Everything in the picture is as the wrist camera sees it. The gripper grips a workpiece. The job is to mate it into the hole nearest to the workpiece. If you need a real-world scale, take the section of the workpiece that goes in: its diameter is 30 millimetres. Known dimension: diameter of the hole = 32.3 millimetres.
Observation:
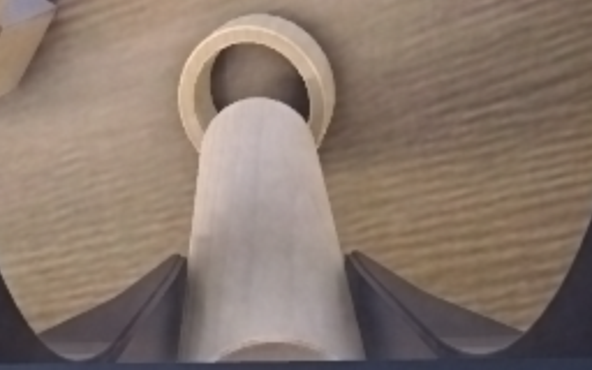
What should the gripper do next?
Swing the workpiece's rear end 15.4° left and 2.1° up in the image, pivoting on its leading end. Move the workpiece 4.7 mm left and 9.8 mm up in the image. Then push it straight in.
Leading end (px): [258, 155]
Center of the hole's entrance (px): [249, 103]
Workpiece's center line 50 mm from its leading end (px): [264, 271]
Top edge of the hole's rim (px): [249, 41]
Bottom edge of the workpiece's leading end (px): [258, 213]
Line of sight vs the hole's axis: 23.5°
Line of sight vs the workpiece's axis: 24.1°
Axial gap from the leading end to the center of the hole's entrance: 9.4 mm
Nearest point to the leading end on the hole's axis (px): [240, 115]
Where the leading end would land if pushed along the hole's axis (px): [266, 141]
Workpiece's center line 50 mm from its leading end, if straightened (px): [196, 256]
